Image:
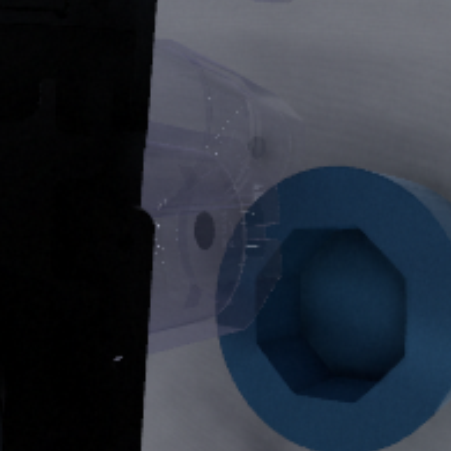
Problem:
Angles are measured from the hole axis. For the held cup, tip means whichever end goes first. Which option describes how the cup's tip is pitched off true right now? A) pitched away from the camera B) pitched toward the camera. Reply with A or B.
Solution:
B
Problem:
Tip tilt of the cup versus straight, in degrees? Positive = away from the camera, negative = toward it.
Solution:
-15°
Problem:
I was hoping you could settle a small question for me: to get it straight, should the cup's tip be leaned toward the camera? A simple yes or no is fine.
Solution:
No
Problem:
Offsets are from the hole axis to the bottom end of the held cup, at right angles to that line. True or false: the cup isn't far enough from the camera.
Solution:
False
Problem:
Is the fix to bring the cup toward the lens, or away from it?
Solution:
Toward the lens, 2.6 mm.
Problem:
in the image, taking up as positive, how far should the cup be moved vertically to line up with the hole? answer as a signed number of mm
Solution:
-33.3 mm
